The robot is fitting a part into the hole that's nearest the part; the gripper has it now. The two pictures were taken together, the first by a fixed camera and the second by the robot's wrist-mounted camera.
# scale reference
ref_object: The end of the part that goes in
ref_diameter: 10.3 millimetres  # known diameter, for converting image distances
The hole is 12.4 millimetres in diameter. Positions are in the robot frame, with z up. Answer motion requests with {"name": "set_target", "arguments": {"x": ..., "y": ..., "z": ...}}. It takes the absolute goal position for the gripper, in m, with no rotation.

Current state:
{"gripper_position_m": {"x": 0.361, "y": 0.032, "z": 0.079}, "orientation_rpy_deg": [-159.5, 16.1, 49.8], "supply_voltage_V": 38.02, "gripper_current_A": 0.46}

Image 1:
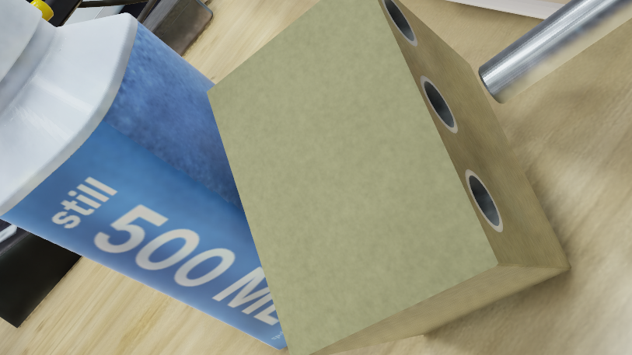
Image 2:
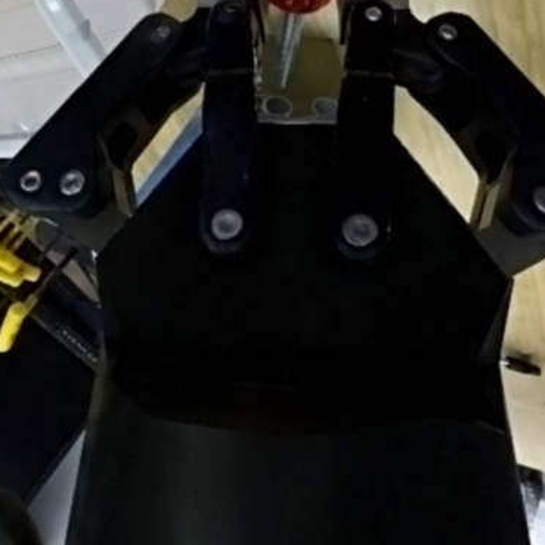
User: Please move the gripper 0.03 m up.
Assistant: {"name": "set_target", "arguments": {"x": 0.361, "y": 0.032, "z": 0.109}}
